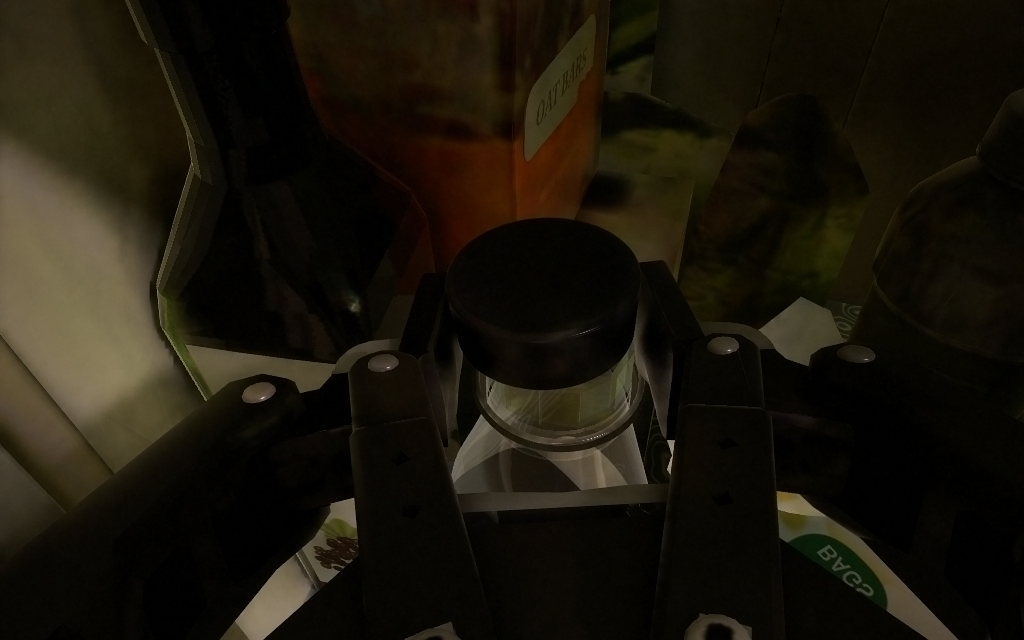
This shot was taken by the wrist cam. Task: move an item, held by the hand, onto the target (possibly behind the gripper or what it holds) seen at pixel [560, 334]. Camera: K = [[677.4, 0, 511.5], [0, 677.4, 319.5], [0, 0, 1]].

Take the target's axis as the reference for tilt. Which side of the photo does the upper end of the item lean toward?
The left.
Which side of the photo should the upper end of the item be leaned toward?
The right.
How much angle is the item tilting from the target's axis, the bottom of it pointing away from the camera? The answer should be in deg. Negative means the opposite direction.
-3
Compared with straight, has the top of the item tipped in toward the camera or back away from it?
It has tipped 3 degrees back away from the camera.
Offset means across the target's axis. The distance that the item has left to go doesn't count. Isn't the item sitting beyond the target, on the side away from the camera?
No
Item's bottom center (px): (545, 325)
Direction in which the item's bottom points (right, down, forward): [0.09, 0.74, 0.67]
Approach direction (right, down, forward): [0.02, 0.71, 0.71]
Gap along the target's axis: 3.5 mm
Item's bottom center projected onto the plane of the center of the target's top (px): (545, 336)
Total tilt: 5 degrees
